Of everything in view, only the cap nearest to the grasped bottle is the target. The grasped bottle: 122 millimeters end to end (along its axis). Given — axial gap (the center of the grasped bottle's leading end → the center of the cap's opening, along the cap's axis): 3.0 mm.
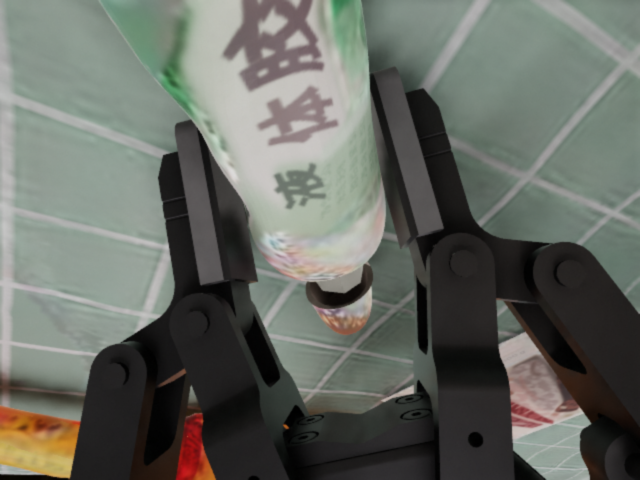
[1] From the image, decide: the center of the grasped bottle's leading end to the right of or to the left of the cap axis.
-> right
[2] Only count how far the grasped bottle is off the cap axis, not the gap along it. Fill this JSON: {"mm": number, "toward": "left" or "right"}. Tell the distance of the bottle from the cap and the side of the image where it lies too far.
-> {"mm": 1.8, "toward": "right"}
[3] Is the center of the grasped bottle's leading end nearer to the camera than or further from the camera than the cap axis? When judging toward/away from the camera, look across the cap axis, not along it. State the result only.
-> further
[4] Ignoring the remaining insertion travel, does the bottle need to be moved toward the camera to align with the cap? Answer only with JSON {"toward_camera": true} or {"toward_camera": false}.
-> {"toward_camera": true}
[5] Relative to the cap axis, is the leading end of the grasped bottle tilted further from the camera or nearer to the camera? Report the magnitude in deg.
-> 9 deg further
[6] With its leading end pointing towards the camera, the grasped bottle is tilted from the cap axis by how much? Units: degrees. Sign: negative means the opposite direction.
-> -9
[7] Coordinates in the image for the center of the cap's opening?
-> [338, 281]
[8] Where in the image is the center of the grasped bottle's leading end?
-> [339, 268]
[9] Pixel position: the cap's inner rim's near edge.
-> [346, 303]
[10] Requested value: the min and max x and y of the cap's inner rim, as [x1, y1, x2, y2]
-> [310, 258, 367, 305]
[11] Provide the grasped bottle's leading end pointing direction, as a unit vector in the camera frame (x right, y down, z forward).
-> [0.22, 0.55, 0.81]
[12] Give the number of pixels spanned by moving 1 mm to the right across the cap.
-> 3.1
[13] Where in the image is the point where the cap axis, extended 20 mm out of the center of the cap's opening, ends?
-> [322, 240]
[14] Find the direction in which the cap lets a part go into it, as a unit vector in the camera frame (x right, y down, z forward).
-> [0.26, 0.66, 0.70]
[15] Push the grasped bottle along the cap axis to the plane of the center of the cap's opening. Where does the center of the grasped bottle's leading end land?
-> [341, 273]
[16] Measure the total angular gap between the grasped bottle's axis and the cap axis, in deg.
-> 9
